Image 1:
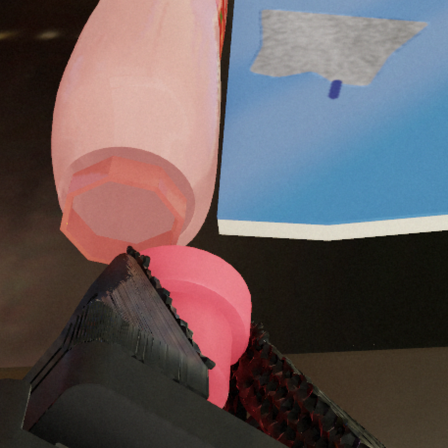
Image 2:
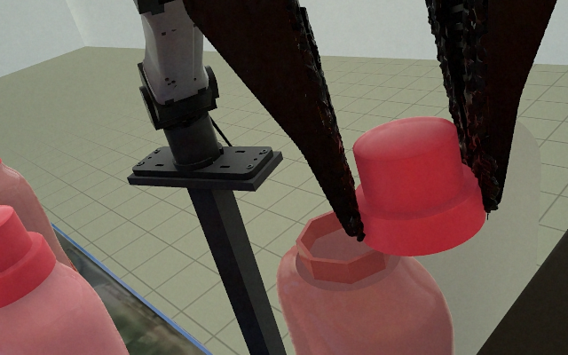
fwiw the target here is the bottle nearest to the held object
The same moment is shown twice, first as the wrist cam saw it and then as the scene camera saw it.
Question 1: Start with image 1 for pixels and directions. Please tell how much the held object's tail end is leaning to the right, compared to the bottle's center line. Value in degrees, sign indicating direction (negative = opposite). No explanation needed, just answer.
-2
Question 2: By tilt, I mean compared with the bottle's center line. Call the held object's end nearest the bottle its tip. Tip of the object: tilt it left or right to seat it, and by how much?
Left by 2°
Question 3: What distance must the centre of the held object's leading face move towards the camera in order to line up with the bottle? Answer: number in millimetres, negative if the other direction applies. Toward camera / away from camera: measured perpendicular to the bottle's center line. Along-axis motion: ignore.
+17.1
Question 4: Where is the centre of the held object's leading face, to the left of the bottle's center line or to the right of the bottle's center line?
Right
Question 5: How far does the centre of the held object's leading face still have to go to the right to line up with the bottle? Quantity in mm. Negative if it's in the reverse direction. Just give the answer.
-17.0
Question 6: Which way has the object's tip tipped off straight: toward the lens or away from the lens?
Away from the lens, by 5°.
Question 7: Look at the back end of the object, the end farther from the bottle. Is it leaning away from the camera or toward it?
Toward it
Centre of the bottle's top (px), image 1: (121, 225)
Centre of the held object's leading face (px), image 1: (178, 302)
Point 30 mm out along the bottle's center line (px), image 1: (98, 325)
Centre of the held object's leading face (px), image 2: (419, 218)
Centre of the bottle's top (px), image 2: (343, 233)
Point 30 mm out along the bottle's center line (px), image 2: (325, 150)
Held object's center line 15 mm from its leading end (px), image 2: (410, 173)
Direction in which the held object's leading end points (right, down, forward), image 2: [0.29, 0.87, 0.40]
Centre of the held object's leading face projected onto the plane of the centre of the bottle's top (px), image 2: (421, 234)
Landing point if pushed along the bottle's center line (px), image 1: (180, 284)
